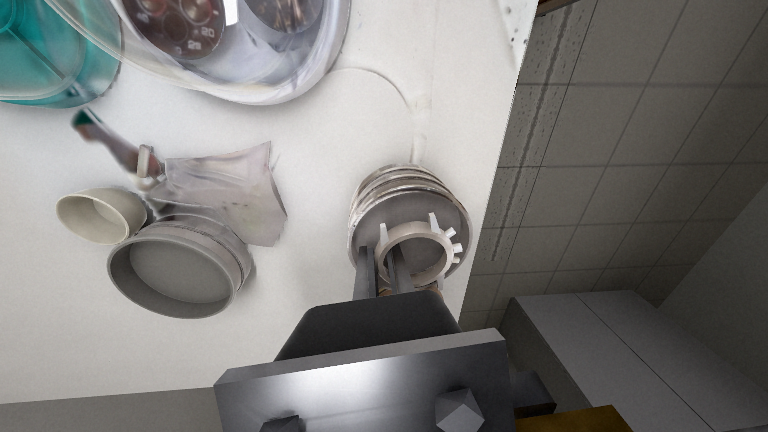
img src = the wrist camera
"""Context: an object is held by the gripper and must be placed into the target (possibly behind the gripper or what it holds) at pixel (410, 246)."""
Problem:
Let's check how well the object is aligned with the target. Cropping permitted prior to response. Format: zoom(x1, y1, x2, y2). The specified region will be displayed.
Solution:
zoom(330, 140, 550, 360)
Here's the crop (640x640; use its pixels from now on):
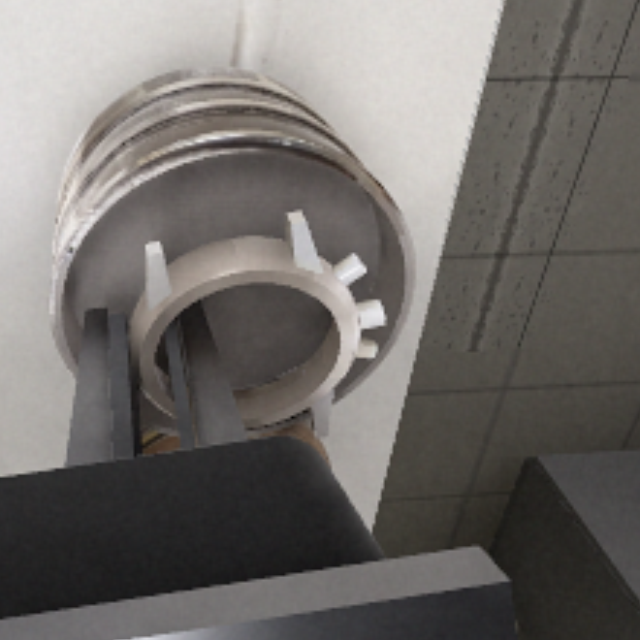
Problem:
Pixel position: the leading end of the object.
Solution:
(238, 322)
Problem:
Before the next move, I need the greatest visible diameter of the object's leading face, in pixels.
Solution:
217 px
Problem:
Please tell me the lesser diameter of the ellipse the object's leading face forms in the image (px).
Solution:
160 px
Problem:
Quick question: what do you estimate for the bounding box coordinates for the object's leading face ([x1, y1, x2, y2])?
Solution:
[130, 232, 345, 397]
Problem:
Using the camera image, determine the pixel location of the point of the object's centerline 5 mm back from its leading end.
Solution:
(243, 341)
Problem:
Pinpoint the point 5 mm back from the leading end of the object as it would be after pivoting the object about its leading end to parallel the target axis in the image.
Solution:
(243, 339)
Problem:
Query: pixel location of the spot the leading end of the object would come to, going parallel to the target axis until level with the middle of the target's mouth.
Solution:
(235, 312)
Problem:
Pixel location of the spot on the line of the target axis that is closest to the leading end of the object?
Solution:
(238, 319)
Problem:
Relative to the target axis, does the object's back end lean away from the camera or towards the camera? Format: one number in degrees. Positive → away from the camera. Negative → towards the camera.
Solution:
4
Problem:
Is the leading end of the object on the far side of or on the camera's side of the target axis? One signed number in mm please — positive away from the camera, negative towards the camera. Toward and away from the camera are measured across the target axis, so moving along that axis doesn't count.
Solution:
1
